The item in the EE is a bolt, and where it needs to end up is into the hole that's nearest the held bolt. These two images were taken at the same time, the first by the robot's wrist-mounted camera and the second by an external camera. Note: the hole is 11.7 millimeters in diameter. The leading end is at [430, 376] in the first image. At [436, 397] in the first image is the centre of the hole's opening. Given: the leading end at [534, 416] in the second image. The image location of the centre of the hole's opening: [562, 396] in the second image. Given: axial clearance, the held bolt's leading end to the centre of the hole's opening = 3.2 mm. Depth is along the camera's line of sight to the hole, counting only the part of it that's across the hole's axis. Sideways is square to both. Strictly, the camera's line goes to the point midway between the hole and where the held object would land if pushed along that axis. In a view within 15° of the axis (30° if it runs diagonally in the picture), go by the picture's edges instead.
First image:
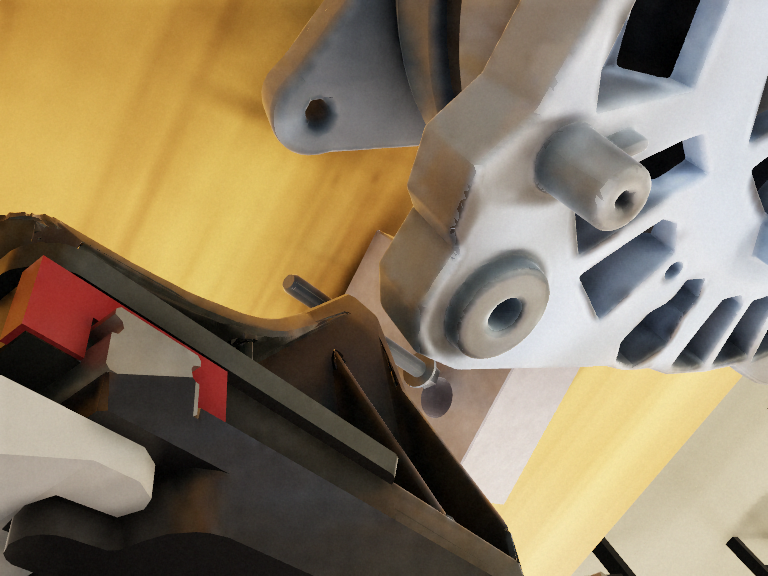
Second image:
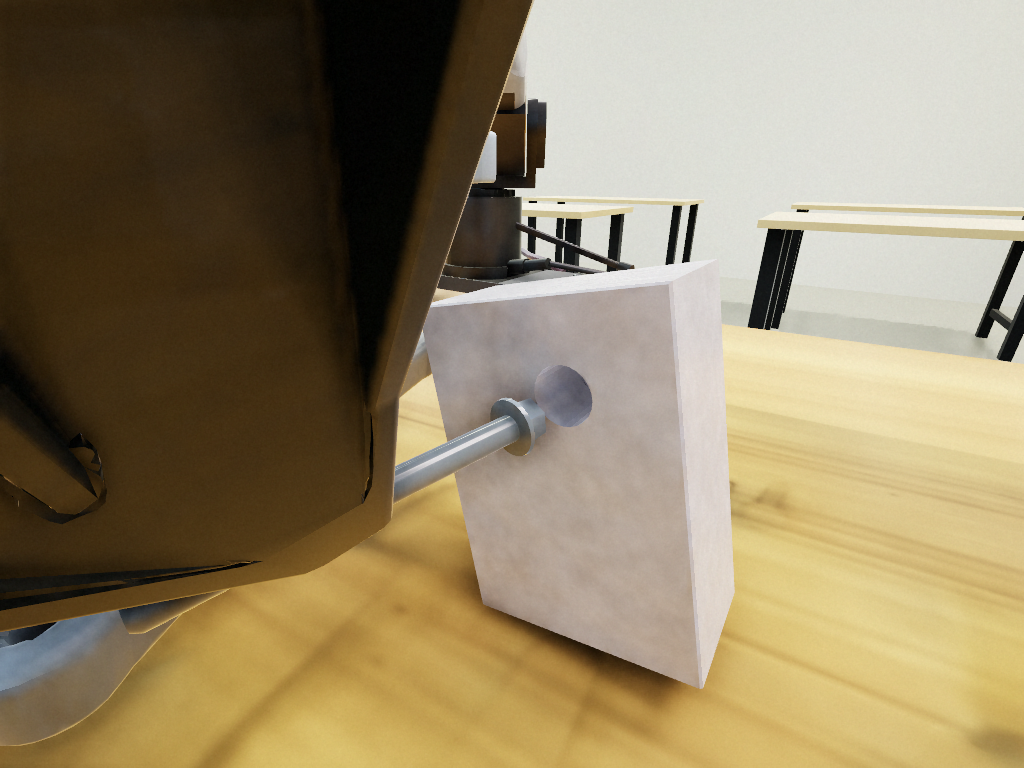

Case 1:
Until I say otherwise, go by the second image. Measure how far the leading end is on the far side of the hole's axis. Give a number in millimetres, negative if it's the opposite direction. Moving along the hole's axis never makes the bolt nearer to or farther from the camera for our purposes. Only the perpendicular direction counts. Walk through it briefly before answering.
The second image: leading end at [534, 416], hole at [562, 396]
The first image: leading end at [430, 376], hole at [436, 397]
Let g be the gap along the axis, d the offset away from the second image's camera, and s the offset downward in the second image
s ≈ 0.1 mm
In the second image it looks 6.2 mm out along the axis: 0.59 g + 0.81 d = 6.2
In the first image it looks -5.1 mm across the axis (down is positive): -0.98 d + 0.21 s = -5.1
Solving: g = 3.3 mm, d = 5.2 mm
Final answer: 5.2
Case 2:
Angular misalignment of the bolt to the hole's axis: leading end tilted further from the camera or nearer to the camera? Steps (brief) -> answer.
If it were straight, the bolt would be seen about 40° from end-on
It's seen about 51° from end-on
Its rear end leans 51 - 40 = 11° further from the camera, so its leading end points nearer to the camera
Final answer: nearer
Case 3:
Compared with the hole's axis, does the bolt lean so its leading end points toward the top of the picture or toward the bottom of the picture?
down
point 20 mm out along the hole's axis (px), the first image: [387, 385]
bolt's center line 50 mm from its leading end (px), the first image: [316, 300]
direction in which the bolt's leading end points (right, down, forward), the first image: [0.58, 0.44, 0.68]
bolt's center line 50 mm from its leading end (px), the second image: [230, 565]
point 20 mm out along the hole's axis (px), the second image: [495, 442]
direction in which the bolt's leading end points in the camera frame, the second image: [0.73, -0.30, 0.62]
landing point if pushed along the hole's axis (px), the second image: [543, 410]
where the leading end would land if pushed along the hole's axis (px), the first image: [437, 378]
